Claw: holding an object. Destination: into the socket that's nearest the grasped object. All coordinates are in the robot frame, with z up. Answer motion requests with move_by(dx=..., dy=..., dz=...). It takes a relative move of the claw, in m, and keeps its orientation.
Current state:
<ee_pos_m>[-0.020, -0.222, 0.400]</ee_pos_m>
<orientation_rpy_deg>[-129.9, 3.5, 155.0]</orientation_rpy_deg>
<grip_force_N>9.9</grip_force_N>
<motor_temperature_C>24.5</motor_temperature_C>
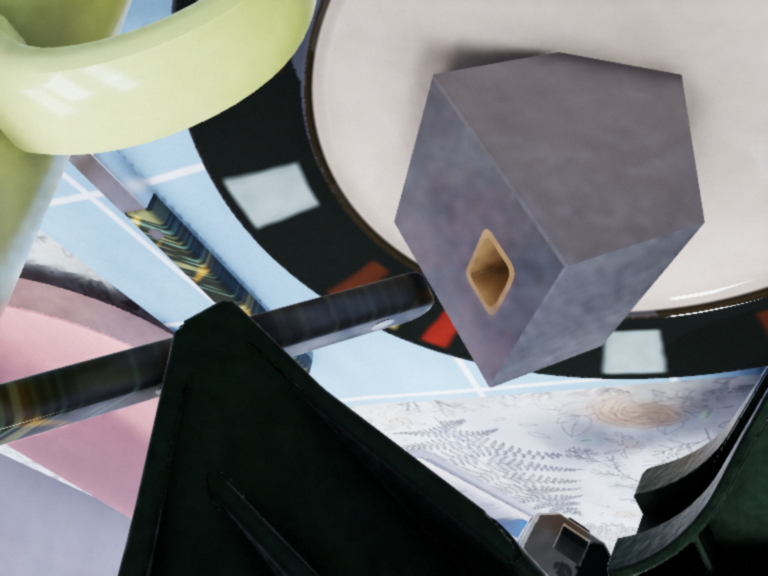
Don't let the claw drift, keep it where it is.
move_by(dx=0.000, dy=0.000, dz=0.000)
